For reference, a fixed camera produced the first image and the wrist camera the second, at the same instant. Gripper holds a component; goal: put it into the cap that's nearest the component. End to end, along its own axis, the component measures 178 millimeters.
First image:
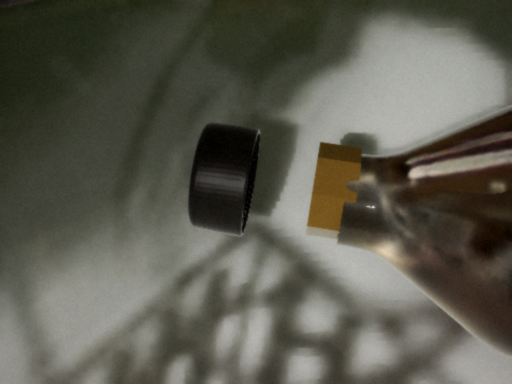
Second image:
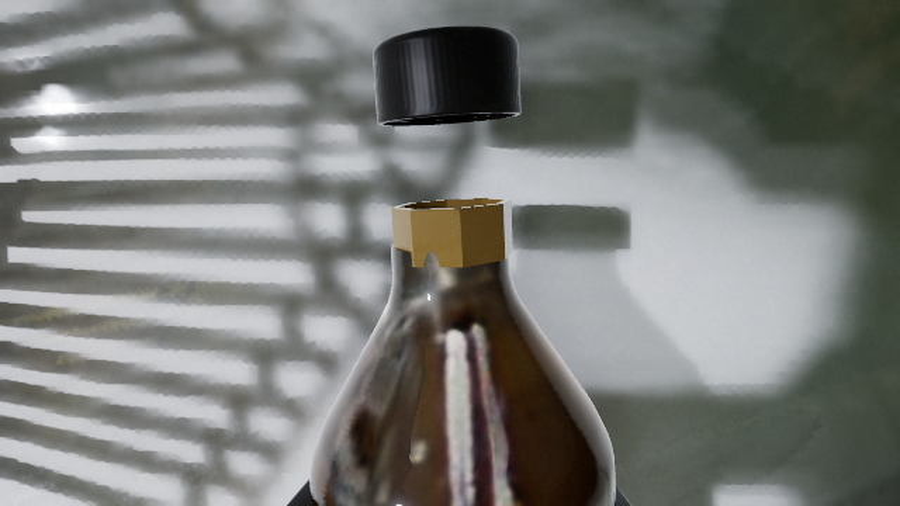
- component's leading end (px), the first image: (312, 188)
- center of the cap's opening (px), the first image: (250, 183)
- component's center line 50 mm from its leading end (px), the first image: (497, 215)
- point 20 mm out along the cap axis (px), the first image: (319, 194)
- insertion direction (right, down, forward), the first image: [-0.98, -0.16, 0.08]
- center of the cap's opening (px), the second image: (449, 118)
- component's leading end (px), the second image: (451, 202)
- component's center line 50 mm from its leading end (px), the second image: (464, 416)
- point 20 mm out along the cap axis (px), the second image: (454, 211)
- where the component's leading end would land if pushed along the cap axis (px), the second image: (446, 117)
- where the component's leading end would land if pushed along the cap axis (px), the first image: (250, 178)
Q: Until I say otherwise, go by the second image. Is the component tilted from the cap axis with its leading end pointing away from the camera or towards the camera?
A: away
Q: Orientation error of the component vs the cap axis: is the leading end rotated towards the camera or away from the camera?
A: away
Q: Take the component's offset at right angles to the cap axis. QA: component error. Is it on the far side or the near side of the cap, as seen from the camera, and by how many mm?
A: Near side, 3.4 mm
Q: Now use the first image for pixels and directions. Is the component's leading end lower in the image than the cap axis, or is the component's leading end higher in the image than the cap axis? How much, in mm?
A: higher, 1.4 mm
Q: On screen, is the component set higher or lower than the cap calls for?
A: higher
